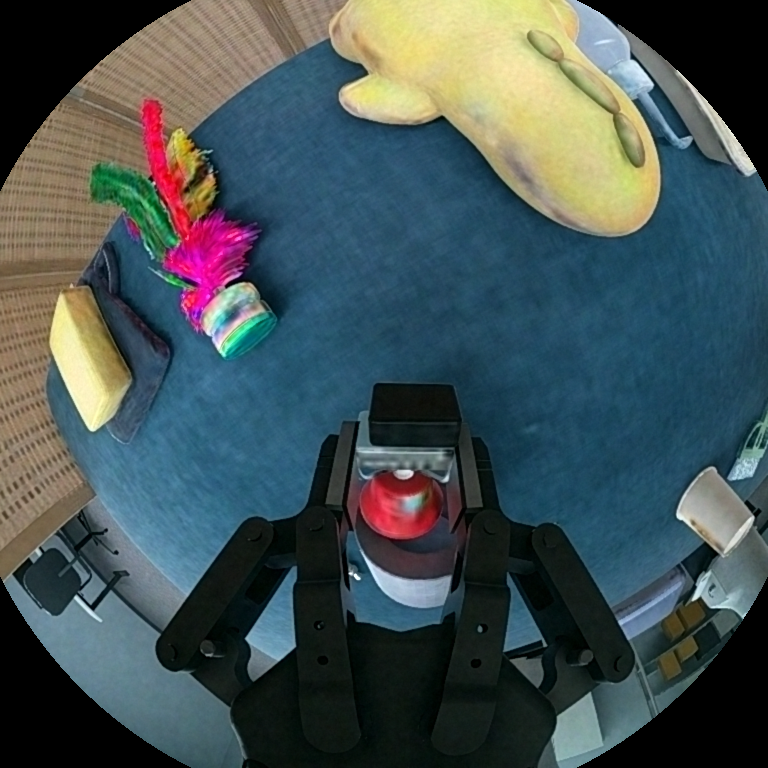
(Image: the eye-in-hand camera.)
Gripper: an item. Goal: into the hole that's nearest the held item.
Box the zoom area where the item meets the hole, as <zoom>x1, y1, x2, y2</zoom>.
<zoom>300, 370, 580, 650</zoom>
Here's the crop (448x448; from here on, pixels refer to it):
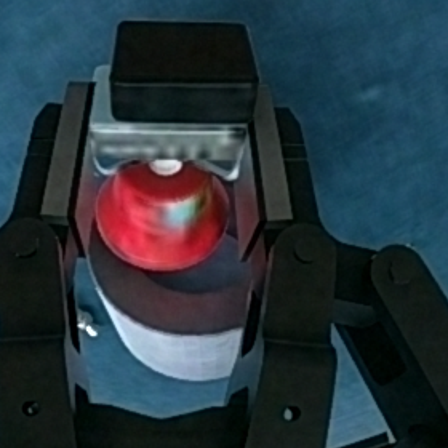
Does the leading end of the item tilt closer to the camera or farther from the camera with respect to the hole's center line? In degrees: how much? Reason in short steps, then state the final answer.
If it were straight, the item would be seen about 34° from end-on
It's seen about 33° from end-on
Its rear end leans 34 - 33 = 1° closer to the camera, so its leading end points farther from the camera
Answer: farther, 1°
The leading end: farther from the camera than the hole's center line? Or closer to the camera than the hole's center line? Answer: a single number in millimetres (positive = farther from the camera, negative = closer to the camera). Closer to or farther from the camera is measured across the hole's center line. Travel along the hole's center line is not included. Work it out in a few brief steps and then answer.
Leading end at (162, 216), hole at (197, 233)
Gap along the axis ≈ 2.2 mm
Pushed straight in, it lands at (163, 220)
Its miss has a component of 17.5 px farther from the camera
Scale that way ≈ 2.71 px/mm
Offset = 17.5 / 2.71 = 6.5 mm
Answer: 6.5
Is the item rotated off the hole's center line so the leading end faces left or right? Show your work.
Leading end at (162, 216)
50 mm back along its center line: (168, 97)
If it were straight, that would be at (142, 97)
The difference has a component of 25.8 px right
At about 4.33 px/mm, that's 25.8 / 4.33 = 6.0 mm
Its rear end leans asin(6.0 / 50) = 7° that way, so its leading end points left
Answer: left
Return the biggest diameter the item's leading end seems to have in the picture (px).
128 px
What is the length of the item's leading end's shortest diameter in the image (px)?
105 px
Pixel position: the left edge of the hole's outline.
(129, 241)
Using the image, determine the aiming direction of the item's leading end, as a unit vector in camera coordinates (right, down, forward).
[0.01, 0.83, 0.55]
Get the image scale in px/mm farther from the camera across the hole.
2.8
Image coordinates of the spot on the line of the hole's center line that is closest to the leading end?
(197, 229)
